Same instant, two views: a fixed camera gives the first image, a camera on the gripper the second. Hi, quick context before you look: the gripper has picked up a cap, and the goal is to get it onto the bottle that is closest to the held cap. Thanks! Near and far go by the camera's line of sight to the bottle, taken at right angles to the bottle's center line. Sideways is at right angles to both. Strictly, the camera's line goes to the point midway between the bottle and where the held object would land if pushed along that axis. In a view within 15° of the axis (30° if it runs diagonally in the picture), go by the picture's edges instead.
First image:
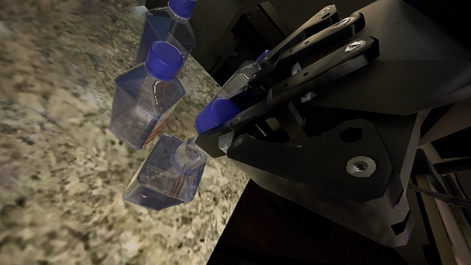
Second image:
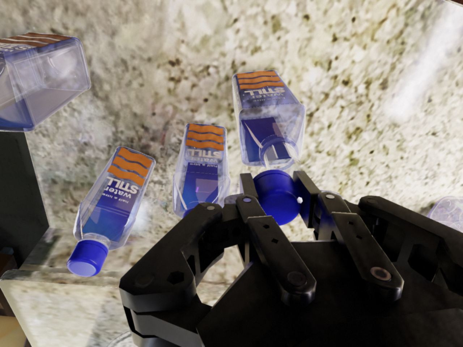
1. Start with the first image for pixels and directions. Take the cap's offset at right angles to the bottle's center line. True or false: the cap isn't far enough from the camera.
False

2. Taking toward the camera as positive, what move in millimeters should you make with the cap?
12 mm

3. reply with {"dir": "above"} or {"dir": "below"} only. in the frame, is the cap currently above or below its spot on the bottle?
{"dir": "above"}

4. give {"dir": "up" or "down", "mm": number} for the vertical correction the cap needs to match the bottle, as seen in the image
{"dir": "down", "mm": 7}
